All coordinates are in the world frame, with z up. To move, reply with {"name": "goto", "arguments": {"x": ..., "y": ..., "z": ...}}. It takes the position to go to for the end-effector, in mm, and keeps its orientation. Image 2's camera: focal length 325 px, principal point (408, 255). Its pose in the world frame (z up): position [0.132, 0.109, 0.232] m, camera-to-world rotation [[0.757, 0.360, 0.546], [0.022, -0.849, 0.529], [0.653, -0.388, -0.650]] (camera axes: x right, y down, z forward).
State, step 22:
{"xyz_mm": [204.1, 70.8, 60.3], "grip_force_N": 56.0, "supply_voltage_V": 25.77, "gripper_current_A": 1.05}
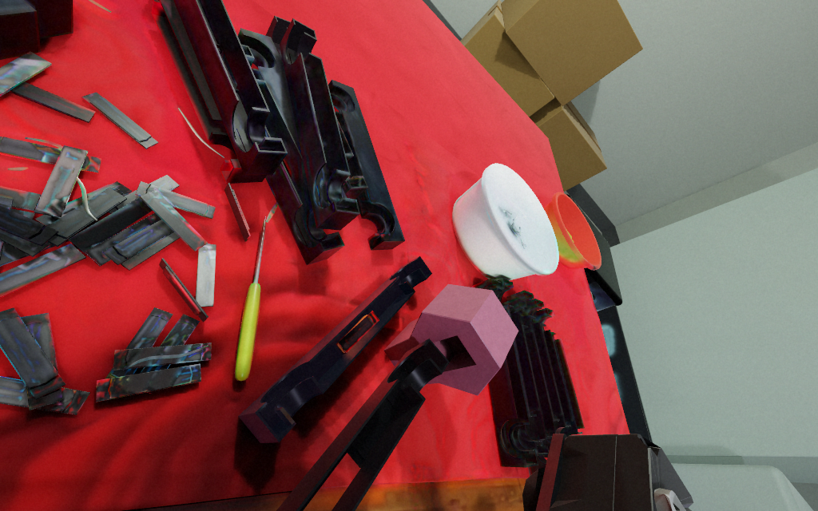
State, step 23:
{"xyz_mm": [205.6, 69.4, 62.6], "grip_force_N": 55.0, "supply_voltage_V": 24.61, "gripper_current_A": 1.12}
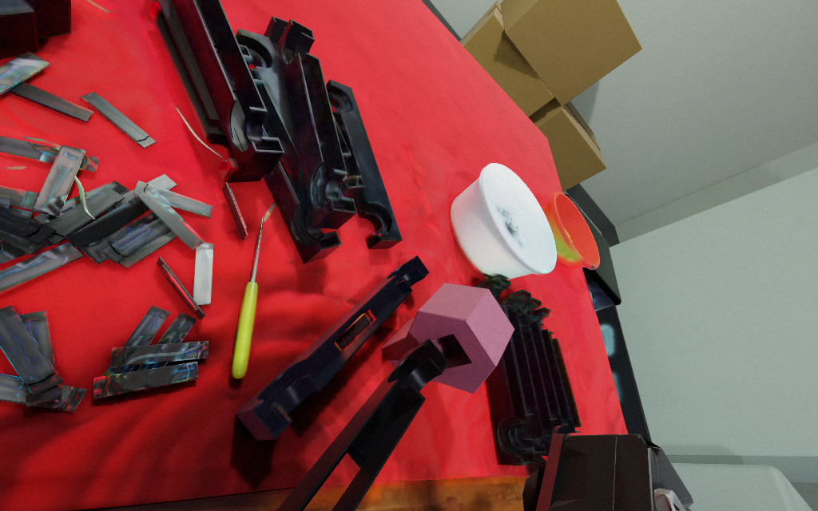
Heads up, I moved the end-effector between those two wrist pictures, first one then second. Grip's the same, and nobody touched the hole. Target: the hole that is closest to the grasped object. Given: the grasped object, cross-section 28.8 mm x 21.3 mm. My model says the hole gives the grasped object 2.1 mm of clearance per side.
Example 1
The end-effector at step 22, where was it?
[204.1, 70.8, 60.3]
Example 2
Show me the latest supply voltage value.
24.61 V
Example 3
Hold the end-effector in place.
{"name": "goto", "arguments": {"x": 205.6, "y": 69.4, "z": 62.6}}
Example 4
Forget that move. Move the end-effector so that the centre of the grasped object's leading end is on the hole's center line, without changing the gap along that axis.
{"name": "goto", "arguments": {"x": 211.8, "y": 63.8, "z": 66.6}}
